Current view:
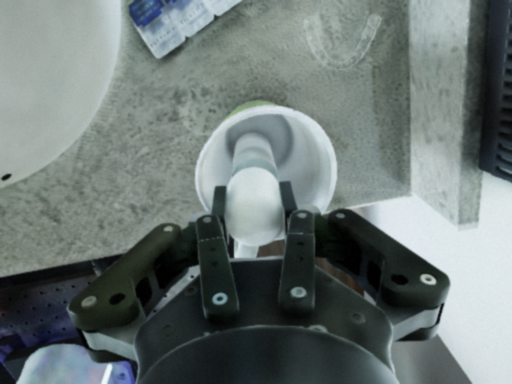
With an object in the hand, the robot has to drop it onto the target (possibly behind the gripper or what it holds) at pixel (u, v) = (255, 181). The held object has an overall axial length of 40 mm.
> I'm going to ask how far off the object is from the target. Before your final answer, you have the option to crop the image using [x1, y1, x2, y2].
[210, 140, 330, 260]
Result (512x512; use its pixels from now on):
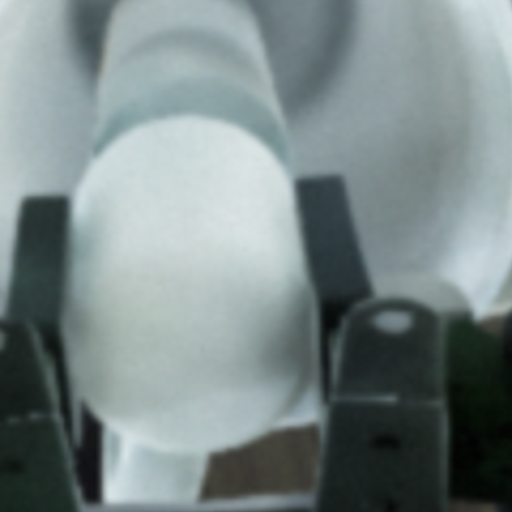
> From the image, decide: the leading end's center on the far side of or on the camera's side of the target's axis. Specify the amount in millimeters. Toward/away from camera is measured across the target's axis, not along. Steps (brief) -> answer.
Leading end at (184, 217), target at (193, 178)
Gap along the axis ≈ 17.8 mm
Pushed straight on, it lands at (181, 176)
Its miss has a component of 2.8 px towards the camera
Scale that way ≈ 5.51 px/mm
Offset = 2.8 / 5.51 = 0.5 mm
Answer: 0.5 mm to the camera's side
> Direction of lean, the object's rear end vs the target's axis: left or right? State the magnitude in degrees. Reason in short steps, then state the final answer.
Leading end at (184, 217)
30 mm back along its center line: (191, 315)
If it were straight, that would be at (190, 303)
The difference has a component of 0.0 px left
At about 7.3 px/mm, that's 0.0 / 7.3 = 0.0 mm
Its rear end leans asin(0.0 / 30) = 0° that way
Answer: 0°
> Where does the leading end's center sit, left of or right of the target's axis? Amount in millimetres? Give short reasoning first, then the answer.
Leading end at (184, 217), target at (193, 178)
Gap along the axis ≈ 17.8 mm
Pushed straight on, it lands at (181, 176)
Its miss has a component of 12.5 px left
Scale that way ≈ 5.92 px/mm
Offset = 12.5 / 5.92 = 2.1 mm
Answer: 2.1 mm left
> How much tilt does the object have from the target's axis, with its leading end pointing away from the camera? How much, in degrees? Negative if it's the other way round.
-3
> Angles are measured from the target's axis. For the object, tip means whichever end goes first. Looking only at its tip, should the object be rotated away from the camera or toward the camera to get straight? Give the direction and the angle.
Away from the camera, 3°
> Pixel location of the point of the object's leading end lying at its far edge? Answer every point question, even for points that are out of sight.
(192, 313)
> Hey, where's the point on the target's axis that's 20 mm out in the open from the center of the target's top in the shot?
(198, 225)
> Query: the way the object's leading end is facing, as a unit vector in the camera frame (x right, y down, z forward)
[-0.04, -0.45, 0.89]
